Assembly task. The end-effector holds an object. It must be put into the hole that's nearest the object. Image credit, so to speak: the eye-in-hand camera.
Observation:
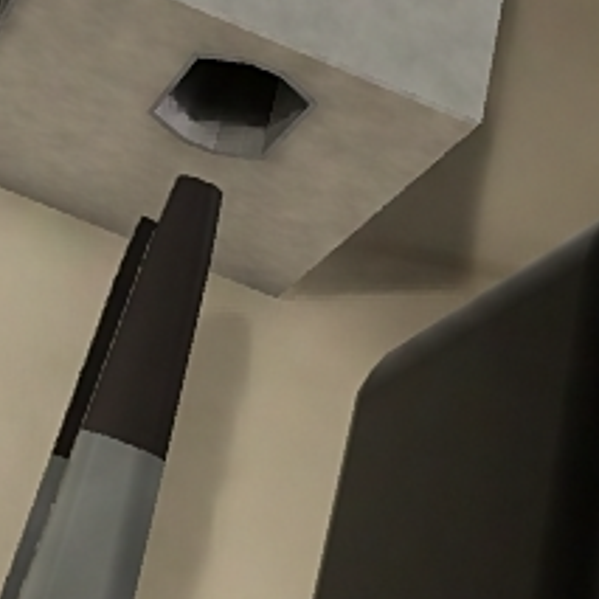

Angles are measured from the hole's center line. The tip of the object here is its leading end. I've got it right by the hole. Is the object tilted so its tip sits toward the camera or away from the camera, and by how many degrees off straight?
Tip toward the camera, 3°

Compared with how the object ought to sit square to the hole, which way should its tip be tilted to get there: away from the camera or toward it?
Away from the camera

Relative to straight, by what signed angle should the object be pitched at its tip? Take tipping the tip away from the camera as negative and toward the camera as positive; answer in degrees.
-3°

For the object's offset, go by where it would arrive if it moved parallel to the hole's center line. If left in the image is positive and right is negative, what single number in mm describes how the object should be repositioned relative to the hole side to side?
-2.7 mm

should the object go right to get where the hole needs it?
yes

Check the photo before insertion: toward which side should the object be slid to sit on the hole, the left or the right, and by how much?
The right, 2.7 mm
